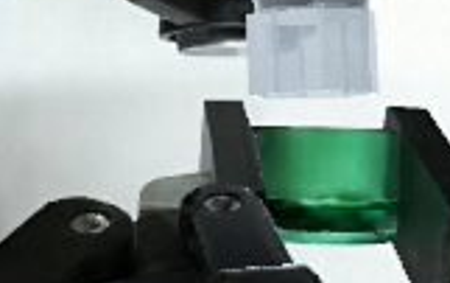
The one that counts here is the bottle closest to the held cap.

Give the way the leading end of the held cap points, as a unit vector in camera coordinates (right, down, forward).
[0.02, -1.00, 0.08]
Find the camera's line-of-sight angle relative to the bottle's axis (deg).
86
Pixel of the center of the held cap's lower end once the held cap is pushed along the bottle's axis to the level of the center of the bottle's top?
[313, 92]
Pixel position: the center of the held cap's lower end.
[314, 127]
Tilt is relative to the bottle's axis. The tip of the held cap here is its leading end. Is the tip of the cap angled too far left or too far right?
Too far right
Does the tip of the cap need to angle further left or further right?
Further left
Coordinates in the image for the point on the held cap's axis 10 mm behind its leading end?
[314, 182]
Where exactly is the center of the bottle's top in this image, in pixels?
[313, 95]
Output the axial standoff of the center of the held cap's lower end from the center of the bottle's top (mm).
6.5
